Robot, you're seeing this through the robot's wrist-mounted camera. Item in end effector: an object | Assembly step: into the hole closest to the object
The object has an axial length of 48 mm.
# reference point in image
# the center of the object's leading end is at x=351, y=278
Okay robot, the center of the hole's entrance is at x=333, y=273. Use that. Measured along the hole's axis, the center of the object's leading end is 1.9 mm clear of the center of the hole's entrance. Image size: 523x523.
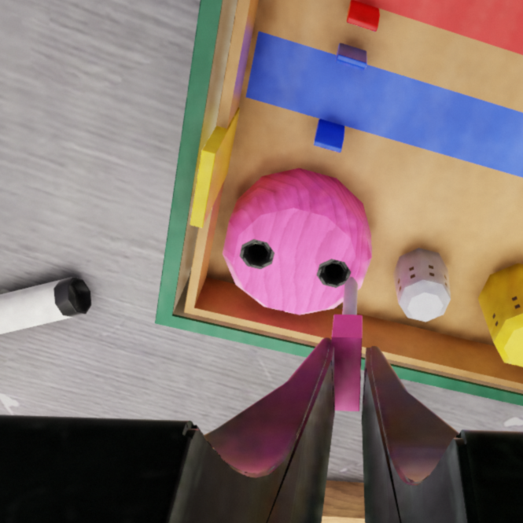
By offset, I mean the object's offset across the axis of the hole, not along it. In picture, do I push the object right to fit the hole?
No

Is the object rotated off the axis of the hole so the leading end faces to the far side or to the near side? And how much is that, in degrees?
5° to the far side

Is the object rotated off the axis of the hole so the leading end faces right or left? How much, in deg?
1° right
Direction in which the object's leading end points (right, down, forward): [0.01, -0.47, 0.88]
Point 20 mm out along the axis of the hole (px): x=330, y=312
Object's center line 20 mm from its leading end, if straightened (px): x=350, y=318
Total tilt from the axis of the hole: 5°
